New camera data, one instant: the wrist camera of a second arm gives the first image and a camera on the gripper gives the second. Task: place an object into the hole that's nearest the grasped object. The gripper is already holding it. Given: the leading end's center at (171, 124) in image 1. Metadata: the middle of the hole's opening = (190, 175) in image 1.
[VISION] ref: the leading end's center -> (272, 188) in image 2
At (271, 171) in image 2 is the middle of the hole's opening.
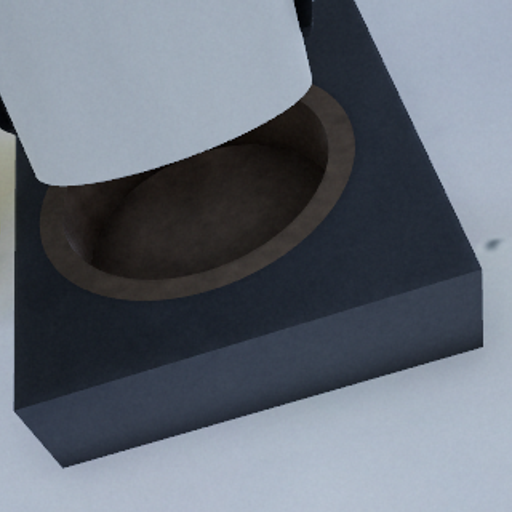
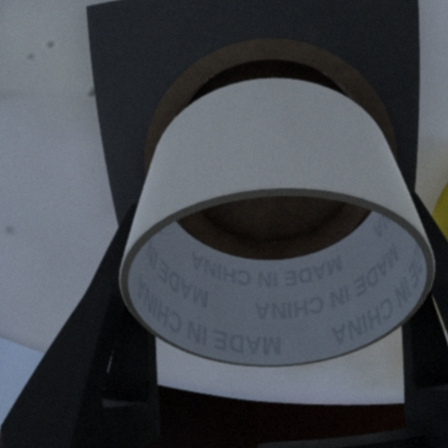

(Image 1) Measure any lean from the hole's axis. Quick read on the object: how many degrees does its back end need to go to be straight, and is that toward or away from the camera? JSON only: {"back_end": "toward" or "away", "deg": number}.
{"back_end": "toward", "deg": 21}
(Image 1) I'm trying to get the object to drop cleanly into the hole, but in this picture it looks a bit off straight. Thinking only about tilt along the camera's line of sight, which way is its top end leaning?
Away from the camera
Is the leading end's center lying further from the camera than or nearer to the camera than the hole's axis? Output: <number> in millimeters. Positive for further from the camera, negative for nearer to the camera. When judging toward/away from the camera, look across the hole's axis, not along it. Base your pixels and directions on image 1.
0.6
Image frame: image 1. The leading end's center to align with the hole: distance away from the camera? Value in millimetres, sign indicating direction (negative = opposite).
-0.6
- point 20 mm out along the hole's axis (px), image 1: (168, 117)
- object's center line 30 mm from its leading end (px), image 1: (133, 7)
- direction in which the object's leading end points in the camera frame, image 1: [0.29, 0.78, 0.56]
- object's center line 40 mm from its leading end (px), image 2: (278, 289)
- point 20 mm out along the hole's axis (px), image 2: (272, 190)
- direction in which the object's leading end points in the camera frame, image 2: [-0.04, -0.66, 0.75]
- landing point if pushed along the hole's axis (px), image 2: (271, 172)
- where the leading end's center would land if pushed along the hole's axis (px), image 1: (190, 174)
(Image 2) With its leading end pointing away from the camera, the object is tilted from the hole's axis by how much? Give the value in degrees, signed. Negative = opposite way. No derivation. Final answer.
-21
